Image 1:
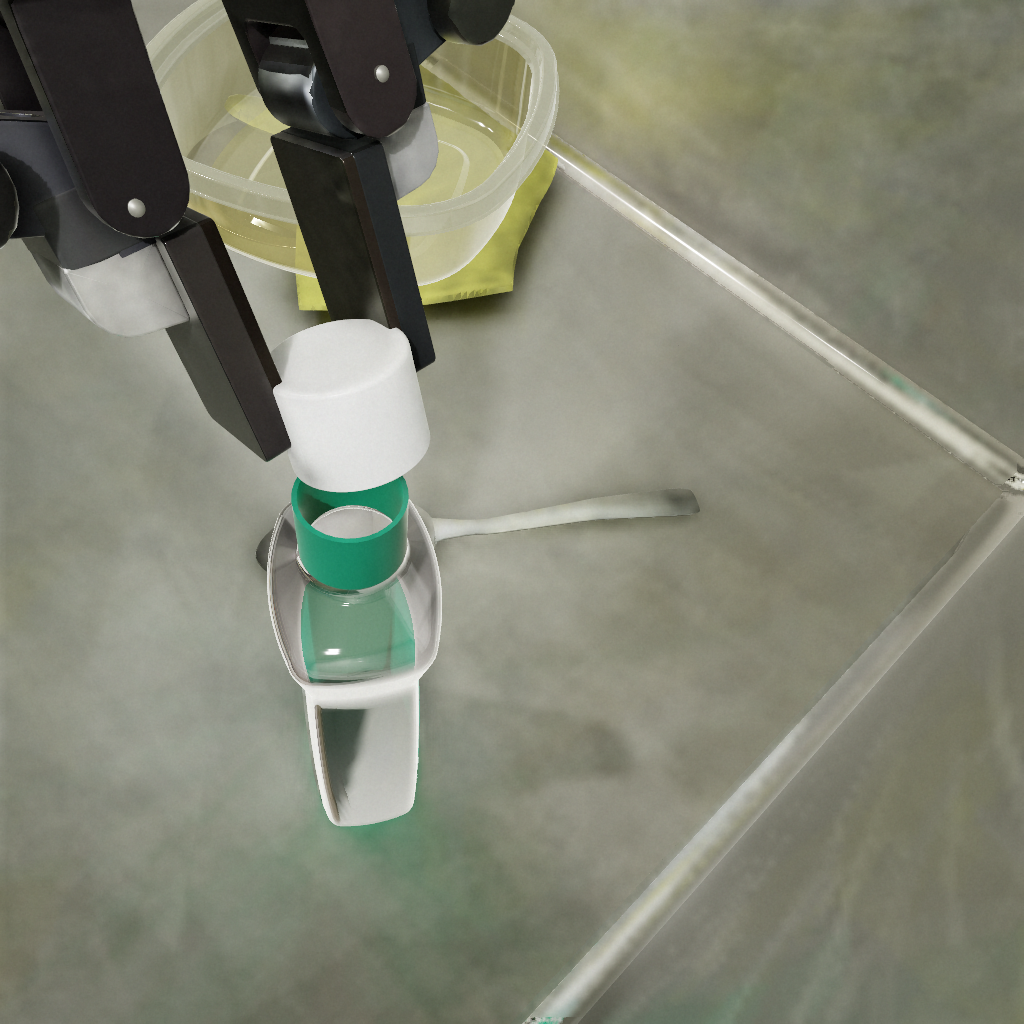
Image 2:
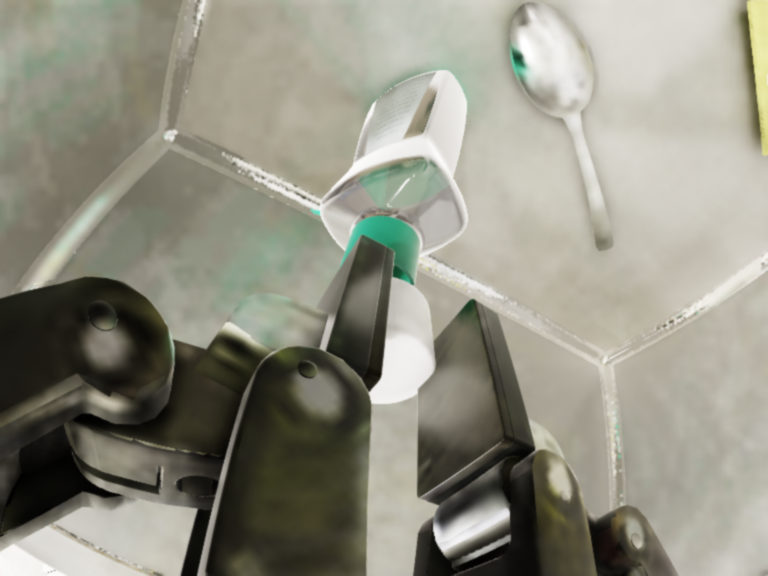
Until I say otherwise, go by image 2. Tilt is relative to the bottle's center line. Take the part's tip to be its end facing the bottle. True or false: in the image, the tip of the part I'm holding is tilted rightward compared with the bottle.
False

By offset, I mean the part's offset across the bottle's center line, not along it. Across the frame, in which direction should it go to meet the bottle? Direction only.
left

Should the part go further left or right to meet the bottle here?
left

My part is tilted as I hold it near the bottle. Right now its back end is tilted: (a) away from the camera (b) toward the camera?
b

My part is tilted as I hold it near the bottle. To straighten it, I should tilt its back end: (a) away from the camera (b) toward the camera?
a

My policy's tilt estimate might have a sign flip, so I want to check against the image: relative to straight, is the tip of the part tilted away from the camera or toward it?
The tip is tilted away from the camera.
